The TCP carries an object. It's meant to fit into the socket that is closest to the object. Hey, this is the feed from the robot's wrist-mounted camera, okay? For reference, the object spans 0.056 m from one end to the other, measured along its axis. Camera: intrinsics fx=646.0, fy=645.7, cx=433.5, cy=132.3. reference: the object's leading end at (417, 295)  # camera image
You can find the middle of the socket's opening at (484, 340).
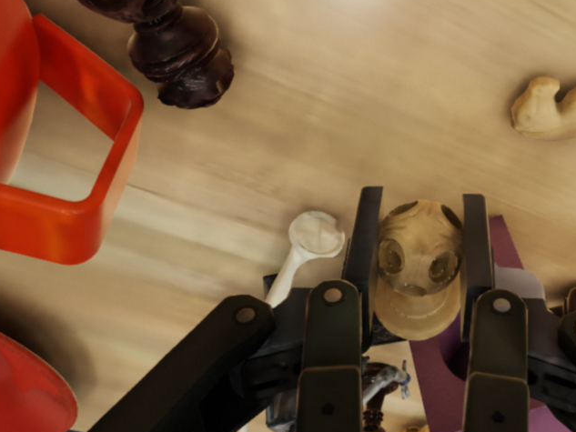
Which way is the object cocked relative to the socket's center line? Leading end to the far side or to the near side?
far side
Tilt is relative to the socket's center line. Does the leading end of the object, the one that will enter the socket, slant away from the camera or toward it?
away
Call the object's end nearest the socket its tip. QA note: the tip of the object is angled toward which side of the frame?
Left
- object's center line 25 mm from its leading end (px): (419, 270)
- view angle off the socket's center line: 26.7°
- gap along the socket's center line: 36.1 mm
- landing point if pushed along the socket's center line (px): (430, 344)
